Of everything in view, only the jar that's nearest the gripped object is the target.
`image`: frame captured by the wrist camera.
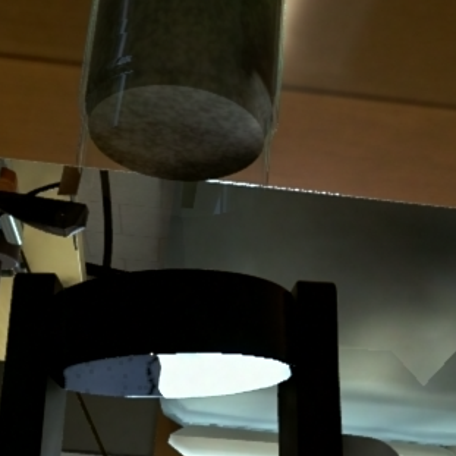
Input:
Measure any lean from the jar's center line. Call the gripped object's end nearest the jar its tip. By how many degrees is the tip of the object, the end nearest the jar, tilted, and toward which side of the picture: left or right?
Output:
6.9° to the left
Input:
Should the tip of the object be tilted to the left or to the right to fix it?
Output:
The tip should be tilted to the right.
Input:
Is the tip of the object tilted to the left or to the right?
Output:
The tip is tilted to the left.
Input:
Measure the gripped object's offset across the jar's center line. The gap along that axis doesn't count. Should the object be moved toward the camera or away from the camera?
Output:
away from the camera
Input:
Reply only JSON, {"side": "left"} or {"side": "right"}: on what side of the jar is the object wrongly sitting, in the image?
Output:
{"side": "right"}
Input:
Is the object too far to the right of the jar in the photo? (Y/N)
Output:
Y
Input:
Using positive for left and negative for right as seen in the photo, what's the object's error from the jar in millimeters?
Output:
-2.4 mm
